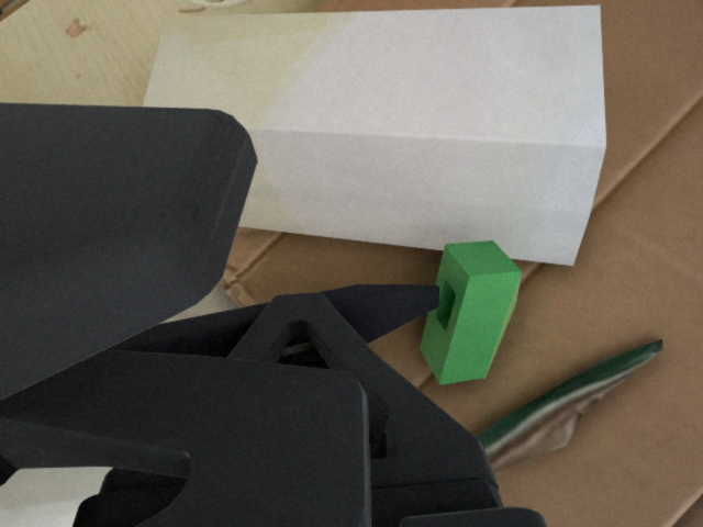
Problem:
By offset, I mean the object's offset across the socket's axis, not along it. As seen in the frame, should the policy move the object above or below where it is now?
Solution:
Below
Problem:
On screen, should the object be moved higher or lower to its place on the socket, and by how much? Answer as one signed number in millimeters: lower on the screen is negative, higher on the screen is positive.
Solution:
-3.5 mm
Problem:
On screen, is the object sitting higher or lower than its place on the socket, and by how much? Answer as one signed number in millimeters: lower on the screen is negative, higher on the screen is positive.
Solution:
+3.5 mm
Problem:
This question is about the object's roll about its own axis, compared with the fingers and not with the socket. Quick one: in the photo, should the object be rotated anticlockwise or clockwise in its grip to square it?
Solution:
It should be rotated clockwise in its grip.
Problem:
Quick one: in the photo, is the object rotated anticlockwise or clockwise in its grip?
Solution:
It's rotated anticlockwise in its grip.
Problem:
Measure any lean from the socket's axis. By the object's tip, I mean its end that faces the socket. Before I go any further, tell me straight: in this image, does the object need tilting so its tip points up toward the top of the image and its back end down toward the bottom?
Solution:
No
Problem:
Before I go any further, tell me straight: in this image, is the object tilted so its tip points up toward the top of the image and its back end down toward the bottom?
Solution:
Yes
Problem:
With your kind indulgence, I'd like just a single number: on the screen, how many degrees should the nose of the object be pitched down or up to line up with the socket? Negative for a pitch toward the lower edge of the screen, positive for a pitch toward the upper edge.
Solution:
-7°
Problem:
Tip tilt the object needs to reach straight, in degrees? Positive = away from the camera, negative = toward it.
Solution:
+4°
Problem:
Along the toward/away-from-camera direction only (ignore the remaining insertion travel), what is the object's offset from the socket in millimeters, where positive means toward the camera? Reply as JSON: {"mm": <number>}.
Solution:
{"mm": 1.6}
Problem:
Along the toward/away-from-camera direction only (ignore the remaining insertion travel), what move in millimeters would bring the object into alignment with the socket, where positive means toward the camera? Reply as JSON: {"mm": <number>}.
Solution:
{"mm": -1.6}
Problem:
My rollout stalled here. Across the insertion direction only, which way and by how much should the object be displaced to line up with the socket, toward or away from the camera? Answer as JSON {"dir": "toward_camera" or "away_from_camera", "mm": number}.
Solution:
{"dir": "away_from_camera", "mm": 1.6}
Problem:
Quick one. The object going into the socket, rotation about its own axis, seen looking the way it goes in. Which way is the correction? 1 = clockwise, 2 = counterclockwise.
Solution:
1
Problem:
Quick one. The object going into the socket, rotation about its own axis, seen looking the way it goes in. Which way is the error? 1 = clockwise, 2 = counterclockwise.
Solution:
2
